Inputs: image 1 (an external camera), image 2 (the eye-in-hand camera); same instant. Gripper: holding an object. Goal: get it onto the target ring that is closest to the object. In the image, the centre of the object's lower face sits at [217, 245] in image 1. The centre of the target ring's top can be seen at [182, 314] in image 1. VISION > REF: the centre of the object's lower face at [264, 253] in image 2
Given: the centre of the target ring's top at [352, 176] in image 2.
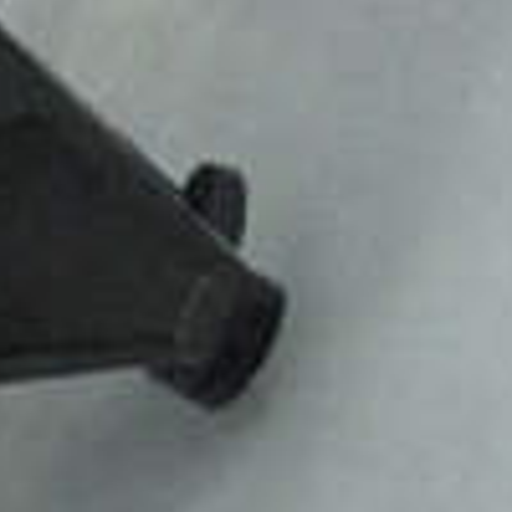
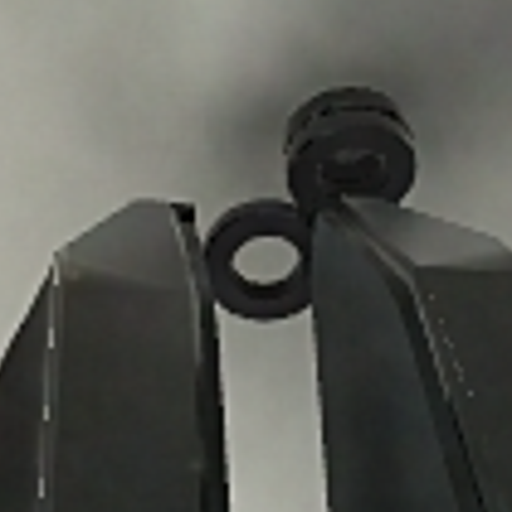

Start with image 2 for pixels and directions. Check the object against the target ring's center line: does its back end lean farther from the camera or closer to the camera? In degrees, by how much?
closer, 13.8 degrees
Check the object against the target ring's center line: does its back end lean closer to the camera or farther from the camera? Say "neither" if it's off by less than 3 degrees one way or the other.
closer
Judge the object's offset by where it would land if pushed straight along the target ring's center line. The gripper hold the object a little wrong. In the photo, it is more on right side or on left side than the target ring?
Left side
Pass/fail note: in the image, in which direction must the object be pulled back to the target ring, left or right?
Right
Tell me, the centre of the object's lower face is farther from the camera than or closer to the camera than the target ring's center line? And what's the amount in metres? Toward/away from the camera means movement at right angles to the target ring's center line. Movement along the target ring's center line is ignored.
farther, 0.0041 m
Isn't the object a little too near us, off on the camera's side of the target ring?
No
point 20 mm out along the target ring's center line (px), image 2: [393, 382]
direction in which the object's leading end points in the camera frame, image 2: [0.01, -0.45, 0.89]
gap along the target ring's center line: 0.0023 m
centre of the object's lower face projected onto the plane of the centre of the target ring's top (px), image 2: [262, 232]
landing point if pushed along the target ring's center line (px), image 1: [250, 263]
